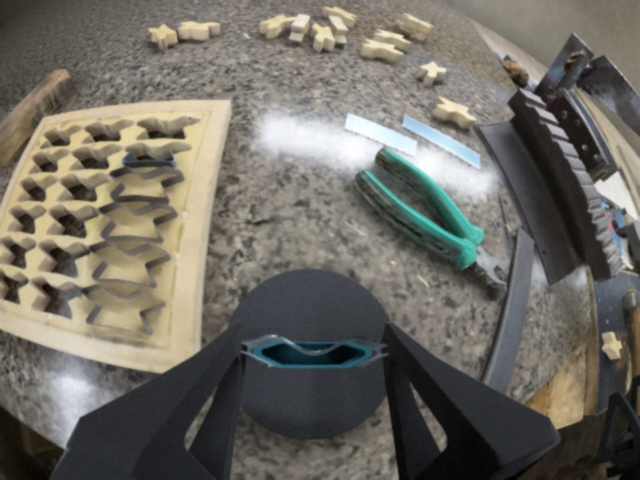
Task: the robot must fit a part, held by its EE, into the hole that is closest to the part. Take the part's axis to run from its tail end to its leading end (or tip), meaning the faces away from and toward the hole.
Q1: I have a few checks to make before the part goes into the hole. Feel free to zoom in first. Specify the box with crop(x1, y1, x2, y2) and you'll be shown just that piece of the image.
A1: crop(240, 270, 440, 470)
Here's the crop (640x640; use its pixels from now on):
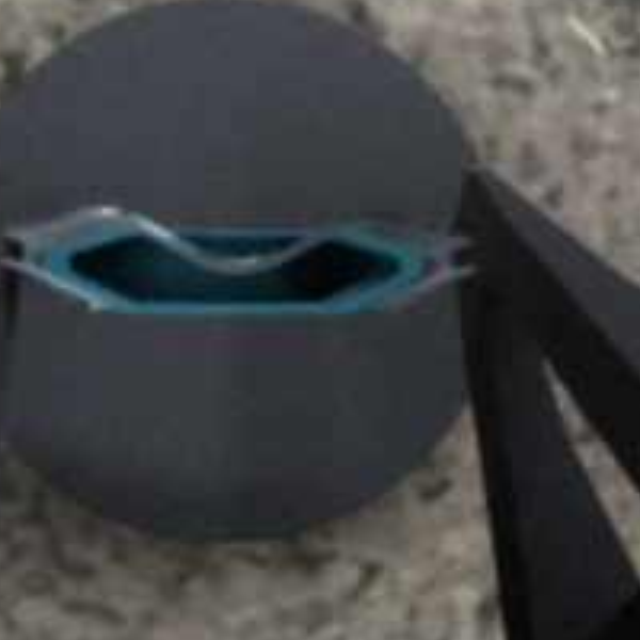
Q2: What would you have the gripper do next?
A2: Swing the part's tail end 9 degrees right and 5 degrees toward the bottom of the picture, pivoting on its leading end. Move the part 6.1 mm right and 1.4 mm toward the bottom of the picture. Then push it straight in.
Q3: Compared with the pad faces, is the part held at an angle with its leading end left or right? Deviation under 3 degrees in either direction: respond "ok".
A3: ok
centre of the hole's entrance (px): (238, 272)
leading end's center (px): (236, 272)
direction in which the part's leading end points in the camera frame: [-0.03, 0.45, 0.89]
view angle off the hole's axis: 10 degrees
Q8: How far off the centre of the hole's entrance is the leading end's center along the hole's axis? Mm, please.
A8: Unclear from nearly end-on: about 28 to 46 mm. A side view would help.
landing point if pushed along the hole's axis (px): (205, 264)
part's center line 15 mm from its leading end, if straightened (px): (256, 277)
